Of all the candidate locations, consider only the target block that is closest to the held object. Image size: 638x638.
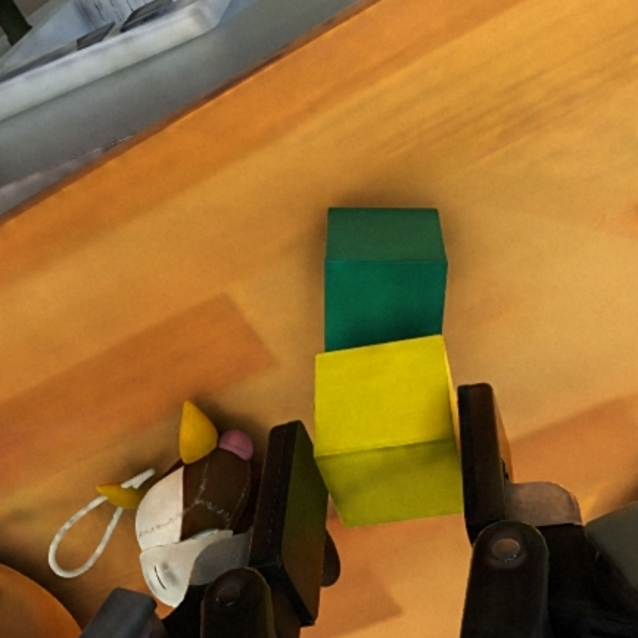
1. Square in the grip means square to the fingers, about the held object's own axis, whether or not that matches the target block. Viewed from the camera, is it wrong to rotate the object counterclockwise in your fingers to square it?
No

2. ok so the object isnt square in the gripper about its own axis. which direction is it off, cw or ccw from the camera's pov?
cw

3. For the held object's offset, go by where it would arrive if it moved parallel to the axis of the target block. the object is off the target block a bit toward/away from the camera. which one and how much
away, 11 mm

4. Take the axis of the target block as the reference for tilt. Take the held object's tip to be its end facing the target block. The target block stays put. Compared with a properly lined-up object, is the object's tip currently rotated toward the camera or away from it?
The tip is rotated 12° toward the camera.

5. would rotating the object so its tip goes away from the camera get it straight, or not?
yes

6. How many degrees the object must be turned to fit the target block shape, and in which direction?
13° clockwise

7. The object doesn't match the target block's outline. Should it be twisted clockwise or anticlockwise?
clockwise
